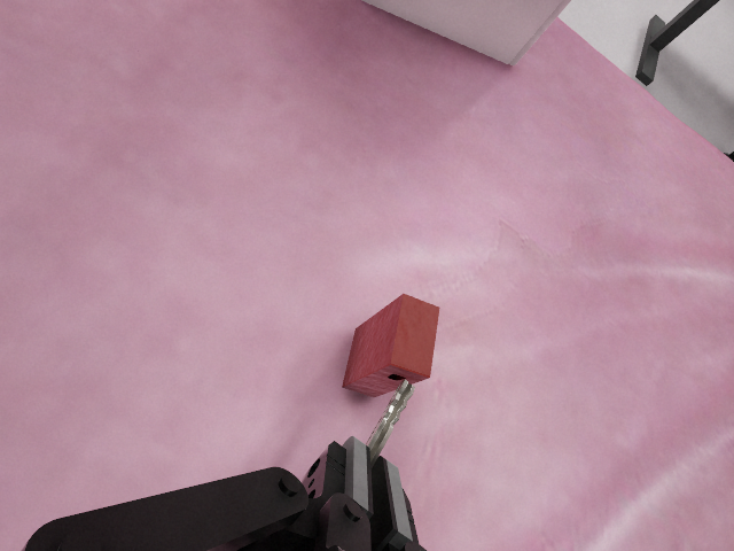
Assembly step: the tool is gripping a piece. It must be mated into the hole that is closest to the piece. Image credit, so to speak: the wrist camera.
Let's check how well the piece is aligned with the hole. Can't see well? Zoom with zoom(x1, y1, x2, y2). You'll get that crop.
zoom(350, 370, 470, 490)
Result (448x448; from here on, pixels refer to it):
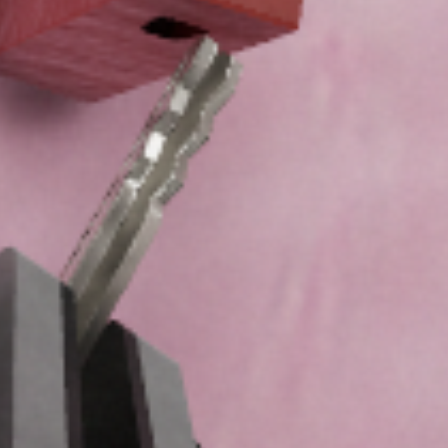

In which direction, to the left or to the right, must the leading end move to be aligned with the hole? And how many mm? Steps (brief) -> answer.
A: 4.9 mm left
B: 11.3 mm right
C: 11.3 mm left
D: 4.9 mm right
Leading end at [217, 47], hole at [171, 29]
Gap along the axis ≈ 2.8 mm
Pushed straight in, it lands at [221, 20]
Its miss has a component of 48.3 px to the right
Scale that way ≈ 9.88 px/mm
Offset = 48.3 / 9.88 = 4.9 mm
Final answer: A

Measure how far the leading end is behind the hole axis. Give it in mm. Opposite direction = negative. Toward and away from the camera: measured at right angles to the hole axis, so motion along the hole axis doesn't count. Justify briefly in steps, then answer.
Leading end at [217, 47], hole at [171, 29]
Gap along the axis ≈ 2.8 mm
Pushed straight in, it lands at [221, 20]
Its miss has a component of 18.7 px toward the viewer
Scale that way ≈ 2.87 px/mm
Offset = 18.7 / 2.87 = 6.5 mm
Final answer: -6.5

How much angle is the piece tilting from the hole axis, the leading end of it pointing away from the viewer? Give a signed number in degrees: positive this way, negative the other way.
0

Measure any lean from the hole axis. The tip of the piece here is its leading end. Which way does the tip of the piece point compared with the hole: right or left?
Right
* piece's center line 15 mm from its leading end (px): [143, 181]
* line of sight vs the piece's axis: 75°
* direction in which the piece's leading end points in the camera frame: [0.51, -0.76, 0.41]
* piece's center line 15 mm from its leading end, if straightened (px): [192, 200]
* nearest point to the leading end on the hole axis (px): [166, 55]
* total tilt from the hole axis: 19°
